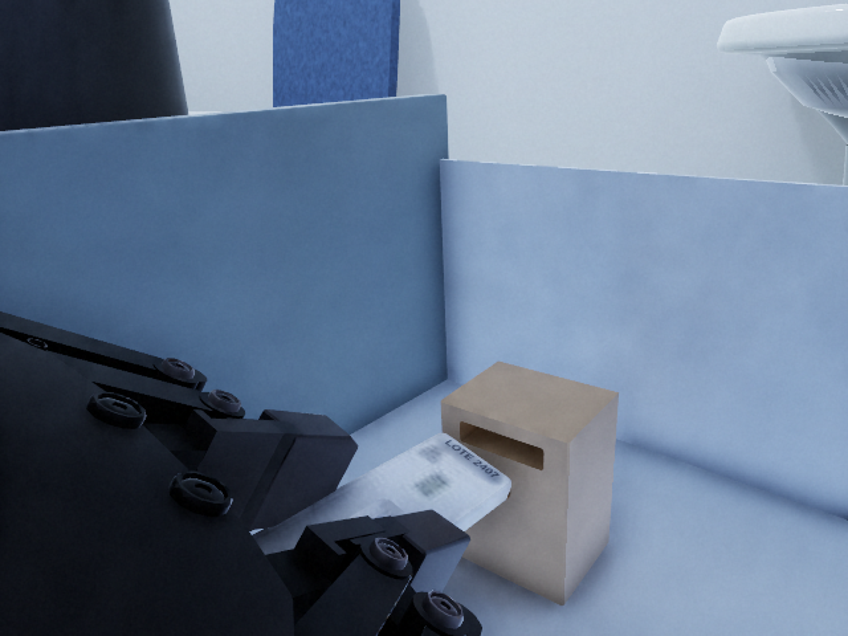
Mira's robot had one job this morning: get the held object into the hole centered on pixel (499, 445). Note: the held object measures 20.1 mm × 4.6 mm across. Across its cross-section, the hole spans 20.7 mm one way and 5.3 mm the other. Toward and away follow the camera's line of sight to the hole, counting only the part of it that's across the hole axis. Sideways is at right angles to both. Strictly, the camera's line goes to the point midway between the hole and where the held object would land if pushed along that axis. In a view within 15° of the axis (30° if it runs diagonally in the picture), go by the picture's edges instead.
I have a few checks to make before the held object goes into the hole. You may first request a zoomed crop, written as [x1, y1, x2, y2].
[340, 340, 610, 610]
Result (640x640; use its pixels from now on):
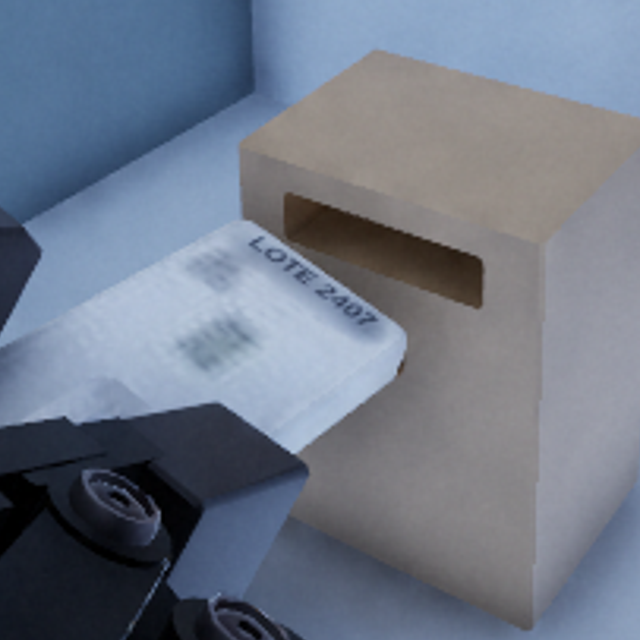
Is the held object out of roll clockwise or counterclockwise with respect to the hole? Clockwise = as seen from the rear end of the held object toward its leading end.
clockwise
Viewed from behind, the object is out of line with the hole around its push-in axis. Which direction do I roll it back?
Counterclockwise
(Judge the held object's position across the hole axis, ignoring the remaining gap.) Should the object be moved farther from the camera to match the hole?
No
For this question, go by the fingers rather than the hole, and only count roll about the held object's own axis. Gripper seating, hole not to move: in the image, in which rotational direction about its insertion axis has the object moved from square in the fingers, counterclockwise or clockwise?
Counterclockwise
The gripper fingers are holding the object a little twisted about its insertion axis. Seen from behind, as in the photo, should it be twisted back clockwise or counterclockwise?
Clockwise
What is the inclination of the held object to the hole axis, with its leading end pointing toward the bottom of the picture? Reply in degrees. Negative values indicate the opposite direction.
+5
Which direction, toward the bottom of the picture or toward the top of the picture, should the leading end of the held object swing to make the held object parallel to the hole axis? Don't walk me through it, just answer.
up
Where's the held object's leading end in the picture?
(320, 290)
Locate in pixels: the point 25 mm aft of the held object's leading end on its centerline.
(135, 410)
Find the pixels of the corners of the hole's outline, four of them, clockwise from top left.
(283, 190), (484, 258), (483, 311), (284, 239)
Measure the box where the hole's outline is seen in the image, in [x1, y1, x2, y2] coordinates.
[283, 190, 484, 311]
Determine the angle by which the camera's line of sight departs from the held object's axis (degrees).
44°
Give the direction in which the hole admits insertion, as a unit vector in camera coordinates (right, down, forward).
[0.61, -0.31, 0.73]
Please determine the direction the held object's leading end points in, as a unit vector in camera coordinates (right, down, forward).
[0.64, -0.21, 0.74]
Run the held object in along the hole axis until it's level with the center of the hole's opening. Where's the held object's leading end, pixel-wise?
(336, 276)
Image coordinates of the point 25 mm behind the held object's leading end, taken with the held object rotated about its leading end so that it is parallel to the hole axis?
(144, 442)
